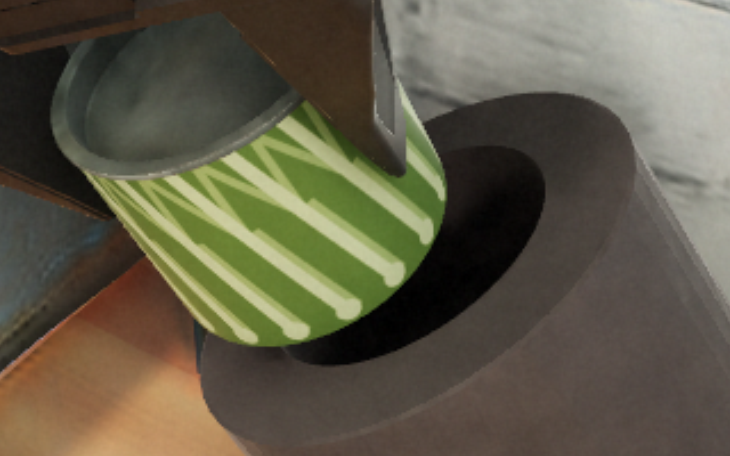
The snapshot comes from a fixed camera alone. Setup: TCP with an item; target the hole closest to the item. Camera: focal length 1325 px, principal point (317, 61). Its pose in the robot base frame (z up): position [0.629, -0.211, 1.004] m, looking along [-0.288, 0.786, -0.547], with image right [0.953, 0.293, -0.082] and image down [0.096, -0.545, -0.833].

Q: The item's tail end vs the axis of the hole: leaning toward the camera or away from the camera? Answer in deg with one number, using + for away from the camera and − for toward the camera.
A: -16

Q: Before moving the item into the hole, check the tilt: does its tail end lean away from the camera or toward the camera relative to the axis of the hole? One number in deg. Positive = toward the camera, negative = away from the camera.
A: 16

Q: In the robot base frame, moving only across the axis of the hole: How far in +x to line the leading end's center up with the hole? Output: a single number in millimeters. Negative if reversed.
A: 15

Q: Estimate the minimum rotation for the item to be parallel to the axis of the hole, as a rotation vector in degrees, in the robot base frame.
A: [-10, -12, -5]

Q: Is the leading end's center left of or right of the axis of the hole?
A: left

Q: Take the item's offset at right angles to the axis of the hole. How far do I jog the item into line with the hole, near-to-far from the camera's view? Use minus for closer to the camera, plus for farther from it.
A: -9 mm

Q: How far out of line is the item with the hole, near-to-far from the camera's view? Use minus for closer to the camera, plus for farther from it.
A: +9 mm

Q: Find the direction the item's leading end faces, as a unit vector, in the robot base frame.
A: [0.28, 0.20, -0.94]

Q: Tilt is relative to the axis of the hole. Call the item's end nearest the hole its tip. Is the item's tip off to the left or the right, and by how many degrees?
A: The left, 3°

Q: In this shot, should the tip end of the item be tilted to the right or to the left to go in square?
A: It should be tilted to the right.

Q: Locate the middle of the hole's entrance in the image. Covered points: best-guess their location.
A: (404, 248)

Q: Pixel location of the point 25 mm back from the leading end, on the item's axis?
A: (263, 151)

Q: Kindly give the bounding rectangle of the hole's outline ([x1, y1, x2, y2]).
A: [273, 145, 544, 365]

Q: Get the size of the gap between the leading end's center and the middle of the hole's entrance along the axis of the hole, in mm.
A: 14 mm

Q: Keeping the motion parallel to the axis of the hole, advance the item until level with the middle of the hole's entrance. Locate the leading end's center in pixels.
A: (342, 269)

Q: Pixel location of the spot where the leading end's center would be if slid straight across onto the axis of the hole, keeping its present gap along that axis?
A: (372, 202)

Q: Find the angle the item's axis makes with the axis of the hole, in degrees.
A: 17 deg
